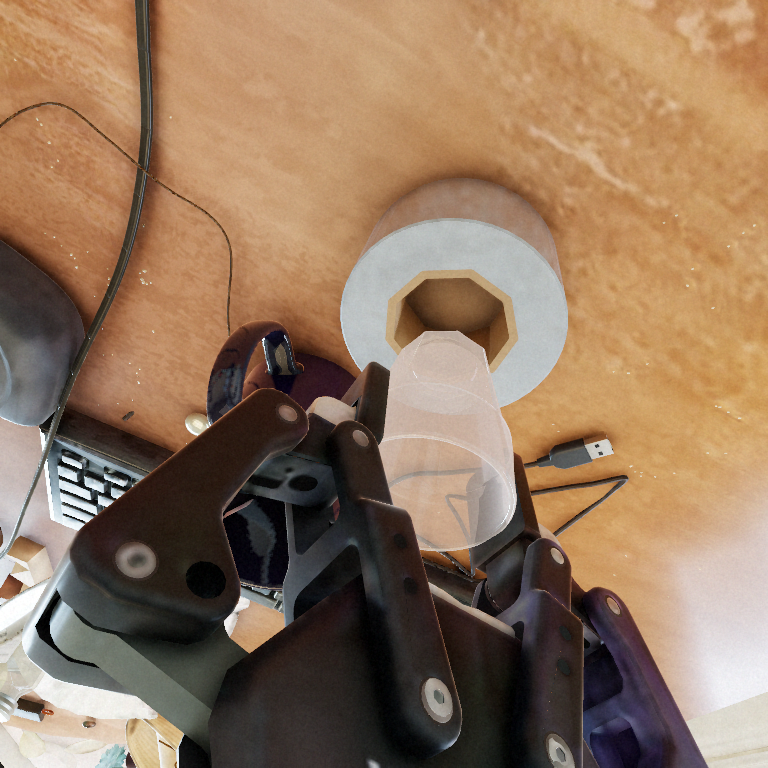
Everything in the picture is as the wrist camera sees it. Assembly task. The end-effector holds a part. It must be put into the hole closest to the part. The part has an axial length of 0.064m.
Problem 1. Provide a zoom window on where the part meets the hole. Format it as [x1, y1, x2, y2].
[280, 270, 650, 640]
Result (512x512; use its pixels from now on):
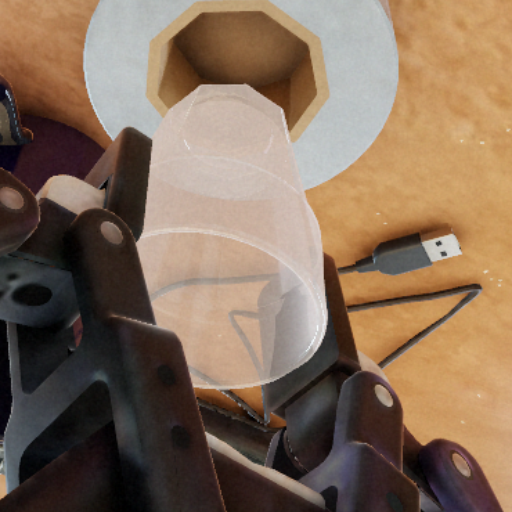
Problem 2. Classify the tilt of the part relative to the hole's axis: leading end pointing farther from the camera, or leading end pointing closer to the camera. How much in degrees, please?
closer, 1.5°
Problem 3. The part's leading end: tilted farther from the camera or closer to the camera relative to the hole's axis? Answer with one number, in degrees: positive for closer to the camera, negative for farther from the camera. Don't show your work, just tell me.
1.5
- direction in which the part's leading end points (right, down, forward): [0.17, -0.62, 0.77]
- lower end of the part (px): (227, 132)
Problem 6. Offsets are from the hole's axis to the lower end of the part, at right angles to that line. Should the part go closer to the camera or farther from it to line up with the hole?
Closer
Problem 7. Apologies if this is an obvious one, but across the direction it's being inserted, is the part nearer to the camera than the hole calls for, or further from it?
further
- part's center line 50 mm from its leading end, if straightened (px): (207, 263)
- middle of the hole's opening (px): (234, 82)
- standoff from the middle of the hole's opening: 23.3 mm
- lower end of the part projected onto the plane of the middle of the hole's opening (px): (233, 87)
